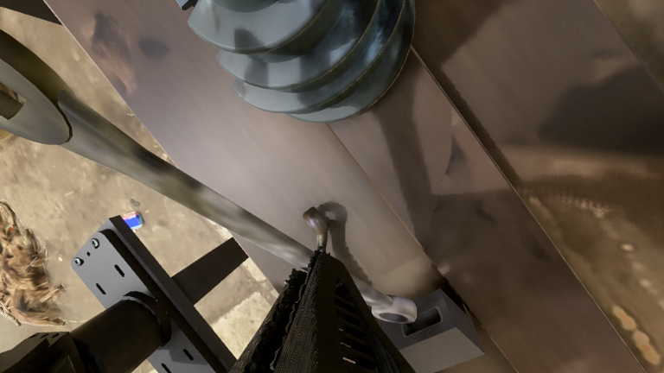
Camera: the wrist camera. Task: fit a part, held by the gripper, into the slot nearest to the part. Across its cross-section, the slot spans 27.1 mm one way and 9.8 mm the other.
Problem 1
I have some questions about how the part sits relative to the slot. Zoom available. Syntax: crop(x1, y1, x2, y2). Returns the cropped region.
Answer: crop(360, 240, 490, 370)
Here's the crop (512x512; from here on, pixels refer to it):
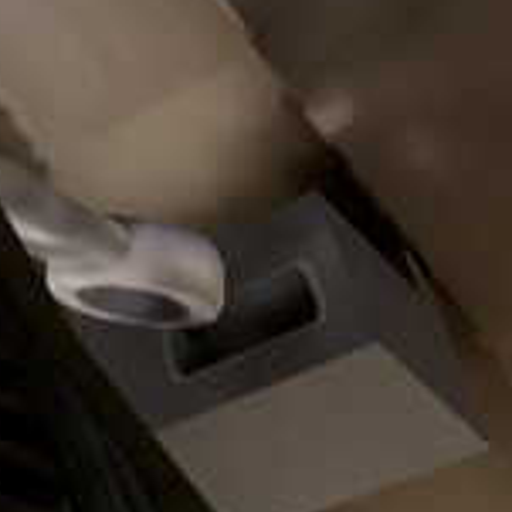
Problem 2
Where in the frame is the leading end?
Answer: x=181, y=299
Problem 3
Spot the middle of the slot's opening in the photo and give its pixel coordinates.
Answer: x=239, y=321
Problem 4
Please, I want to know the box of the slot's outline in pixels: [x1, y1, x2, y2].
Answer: [164, 262, 323, 380]
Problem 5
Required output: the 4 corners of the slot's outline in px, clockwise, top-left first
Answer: x=164, y=324, x=302, y=262, x=323, y=318, x=178, y=380
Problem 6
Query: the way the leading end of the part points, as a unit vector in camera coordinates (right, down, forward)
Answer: [0.69, 0.55, 0.47]
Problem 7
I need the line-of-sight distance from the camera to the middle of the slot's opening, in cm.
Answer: 20.4 cm
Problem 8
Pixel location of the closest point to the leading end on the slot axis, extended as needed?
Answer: x=190, y=279
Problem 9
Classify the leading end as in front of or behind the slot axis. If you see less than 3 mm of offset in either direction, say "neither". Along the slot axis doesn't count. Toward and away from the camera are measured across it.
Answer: neither
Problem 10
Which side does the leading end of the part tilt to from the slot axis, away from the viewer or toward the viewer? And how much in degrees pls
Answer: away, 3°
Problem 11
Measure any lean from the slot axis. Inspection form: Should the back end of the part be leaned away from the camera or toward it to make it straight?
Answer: The back end should be leaned 3° away from the camera.
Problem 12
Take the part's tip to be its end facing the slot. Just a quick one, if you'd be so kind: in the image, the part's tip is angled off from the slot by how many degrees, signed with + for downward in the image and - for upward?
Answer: -6°
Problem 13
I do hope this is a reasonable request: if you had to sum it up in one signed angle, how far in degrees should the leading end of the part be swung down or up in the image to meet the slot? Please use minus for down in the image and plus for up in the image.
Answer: -6°
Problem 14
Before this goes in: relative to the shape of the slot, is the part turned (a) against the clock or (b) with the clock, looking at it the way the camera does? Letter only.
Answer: b
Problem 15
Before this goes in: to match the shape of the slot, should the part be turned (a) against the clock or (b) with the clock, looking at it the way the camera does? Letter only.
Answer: a
